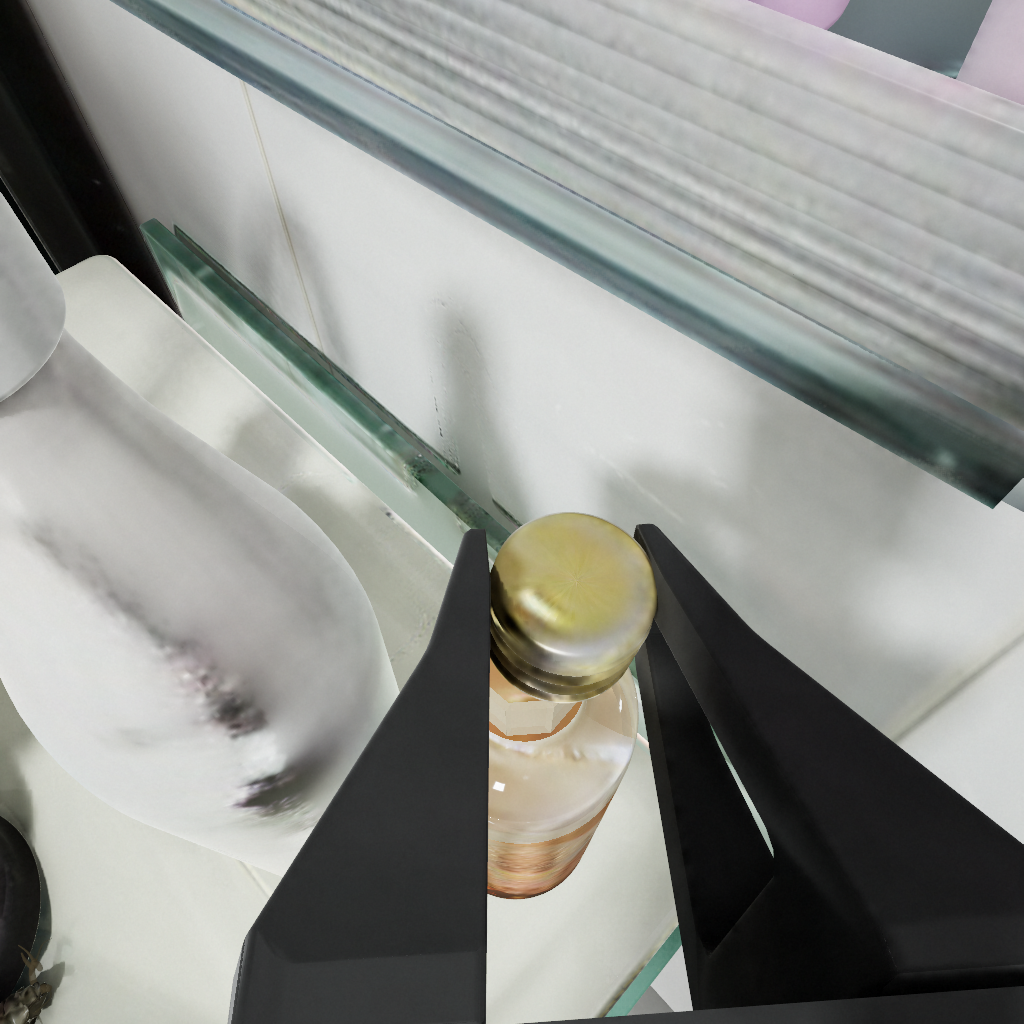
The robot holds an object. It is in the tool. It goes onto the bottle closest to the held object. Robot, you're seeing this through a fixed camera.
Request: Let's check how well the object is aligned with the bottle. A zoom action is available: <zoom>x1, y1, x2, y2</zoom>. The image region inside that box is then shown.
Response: <zoom>420, 460, 700, 740</zoom>
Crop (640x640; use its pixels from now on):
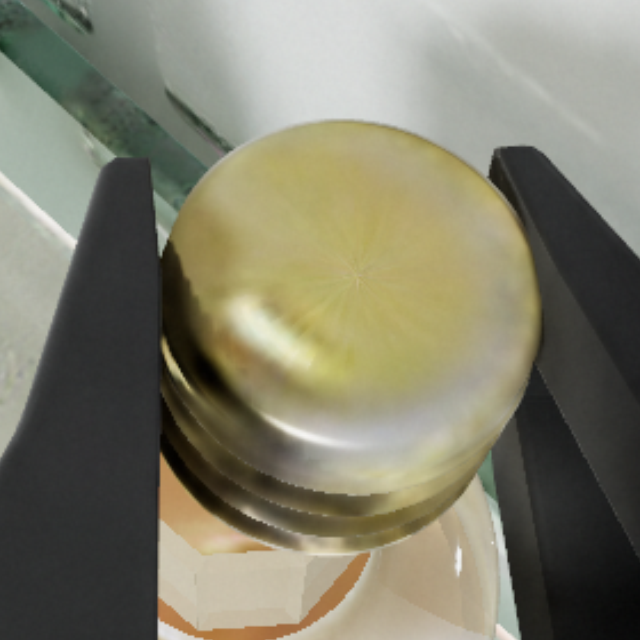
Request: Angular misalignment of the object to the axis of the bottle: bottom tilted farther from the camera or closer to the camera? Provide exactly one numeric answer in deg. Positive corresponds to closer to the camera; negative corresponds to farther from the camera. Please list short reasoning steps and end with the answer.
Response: If it were straight, the object would be seen about 24° from end-on
It's seen about 24° from end-on
Its rear end leans 24 - 24 = 0°
So: 0
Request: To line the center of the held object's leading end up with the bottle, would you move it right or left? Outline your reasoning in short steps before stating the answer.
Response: Bottom at (319, 382), bottle at (239, 444)
Gap along the axis ≈ 5.5 mm
Pushed straight on, it lands at (316, 411)
Its miss has a component of 74.6 px right
Scale that way ≈ 13.13 px/mm
Offset = 74.6 / 13.13 = 5.7 mm
So: left
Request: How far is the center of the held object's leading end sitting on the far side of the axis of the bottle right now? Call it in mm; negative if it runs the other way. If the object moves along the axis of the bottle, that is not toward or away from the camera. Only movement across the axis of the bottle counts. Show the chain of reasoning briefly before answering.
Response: Bottom at (319, 382), bottle at (239, 444)
Gap along the axis ≈ 5.5 mm
Pushed straight on, it lands at (316, 411)
Its miss has a component of 38.1 px farther from the camera
Scale that way ≈ 12.29 px/mm
Offset = 38.1 / 12.29 = 3.1 mm
So: 3.1
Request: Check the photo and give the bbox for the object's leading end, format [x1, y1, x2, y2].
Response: [143, 225, 495, 555]
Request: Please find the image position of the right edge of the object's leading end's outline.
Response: (495, 400)
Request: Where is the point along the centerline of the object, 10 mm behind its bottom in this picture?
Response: (337, 326)
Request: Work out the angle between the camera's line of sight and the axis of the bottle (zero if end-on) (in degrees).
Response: 22
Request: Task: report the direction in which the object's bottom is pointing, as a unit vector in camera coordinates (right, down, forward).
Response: [-0.07, 0.51, 0.86]
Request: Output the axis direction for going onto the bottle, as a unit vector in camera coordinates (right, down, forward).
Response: [0.01, 0.53, 0.85]
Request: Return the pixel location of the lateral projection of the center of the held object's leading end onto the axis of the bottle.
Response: (240, 415)
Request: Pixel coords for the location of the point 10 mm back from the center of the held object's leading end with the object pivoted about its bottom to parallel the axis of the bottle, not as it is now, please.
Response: (326, 323)
